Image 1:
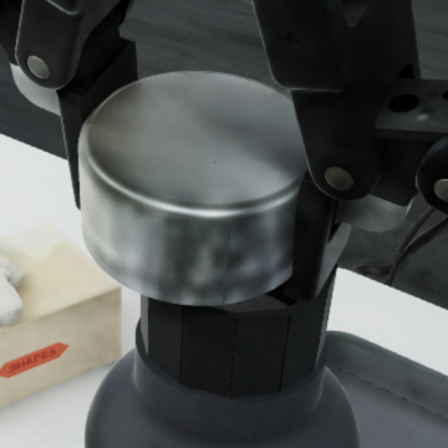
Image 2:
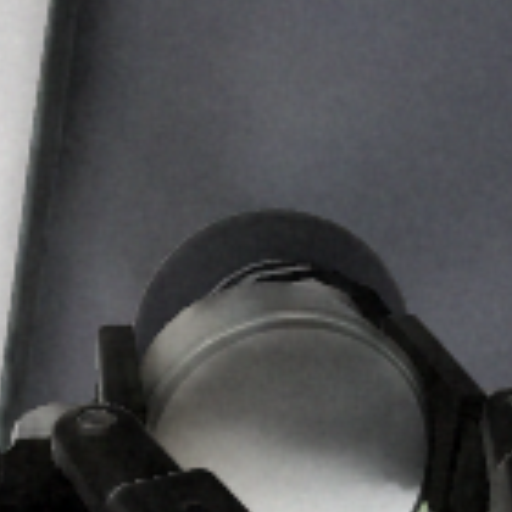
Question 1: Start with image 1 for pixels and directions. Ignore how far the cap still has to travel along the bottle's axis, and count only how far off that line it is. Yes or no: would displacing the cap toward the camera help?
No
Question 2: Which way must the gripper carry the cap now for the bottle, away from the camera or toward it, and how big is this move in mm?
Away from the camera, 1 mm.
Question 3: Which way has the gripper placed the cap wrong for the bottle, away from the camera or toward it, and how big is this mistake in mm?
Toward the camera, 1 mm.
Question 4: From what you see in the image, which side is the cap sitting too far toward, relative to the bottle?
The left
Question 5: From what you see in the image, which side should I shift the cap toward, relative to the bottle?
The right
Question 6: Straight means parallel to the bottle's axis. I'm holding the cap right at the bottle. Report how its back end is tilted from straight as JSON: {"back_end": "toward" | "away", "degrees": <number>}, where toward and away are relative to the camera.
{"back_end": "toward", "degrees": 9.2}
